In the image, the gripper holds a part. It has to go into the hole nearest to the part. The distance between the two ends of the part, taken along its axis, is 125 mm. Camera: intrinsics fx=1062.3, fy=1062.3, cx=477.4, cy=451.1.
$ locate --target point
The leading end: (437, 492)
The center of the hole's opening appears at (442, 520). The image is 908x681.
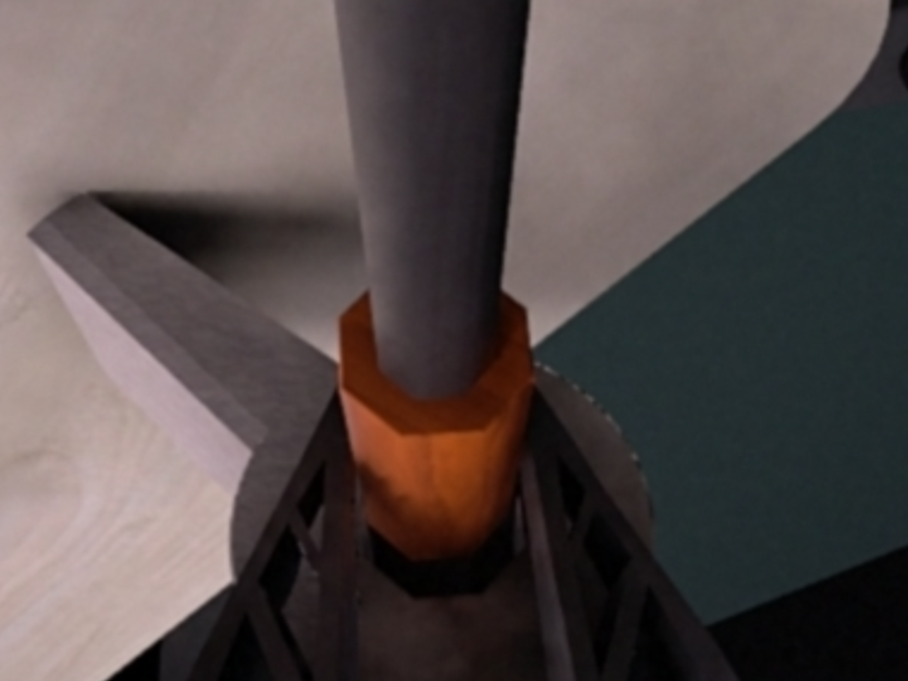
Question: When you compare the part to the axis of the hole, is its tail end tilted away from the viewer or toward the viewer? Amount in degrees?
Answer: Toward, 6°

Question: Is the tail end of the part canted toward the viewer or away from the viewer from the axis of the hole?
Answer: Toward

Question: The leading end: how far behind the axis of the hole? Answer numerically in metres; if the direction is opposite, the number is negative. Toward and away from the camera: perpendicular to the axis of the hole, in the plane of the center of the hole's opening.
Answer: 0.0033

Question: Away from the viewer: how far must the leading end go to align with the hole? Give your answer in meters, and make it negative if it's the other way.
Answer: -0.0033

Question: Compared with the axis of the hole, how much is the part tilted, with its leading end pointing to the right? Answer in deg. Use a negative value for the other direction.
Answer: -1

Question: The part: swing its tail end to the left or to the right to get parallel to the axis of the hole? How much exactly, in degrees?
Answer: Left, 1°
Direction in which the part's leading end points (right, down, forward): [-0.03, 0.37, 0.93]
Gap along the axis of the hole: 0.0013 m
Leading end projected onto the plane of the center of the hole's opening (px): (437, 496)
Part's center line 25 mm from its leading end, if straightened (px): (430, 387)
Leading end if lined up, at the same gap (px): (442, 516)
